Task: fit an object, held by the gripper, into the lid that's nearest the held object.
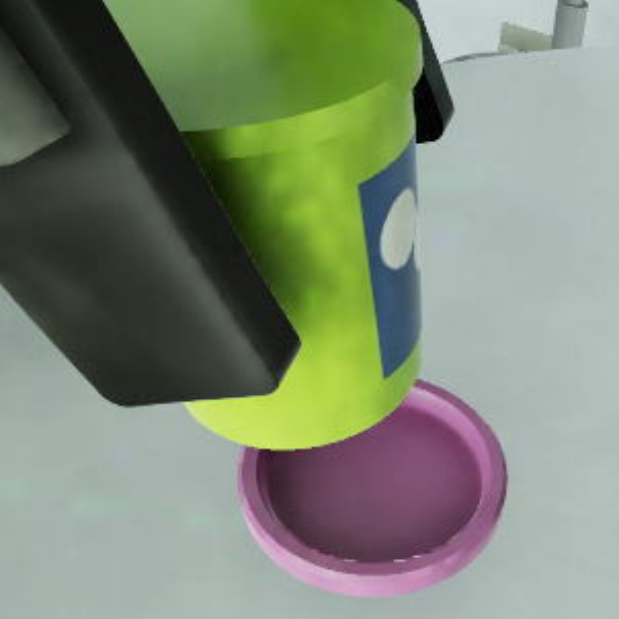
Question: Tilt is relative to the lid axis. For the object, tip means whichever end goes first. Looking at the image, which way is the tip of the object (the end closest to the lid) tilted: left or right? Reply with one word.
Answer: right

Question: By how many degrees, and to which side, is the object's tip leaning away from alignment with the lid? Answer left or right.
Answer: 6 degrees, right

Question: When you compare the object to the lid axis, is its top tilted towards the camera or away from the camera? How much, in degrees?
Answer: Away, 4°
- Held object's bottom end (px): (307, 367)
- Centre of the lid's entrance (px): (375, 463)
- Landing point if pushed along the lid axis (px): (322, 466)
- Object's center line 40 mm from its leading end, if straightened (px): (267, 100)
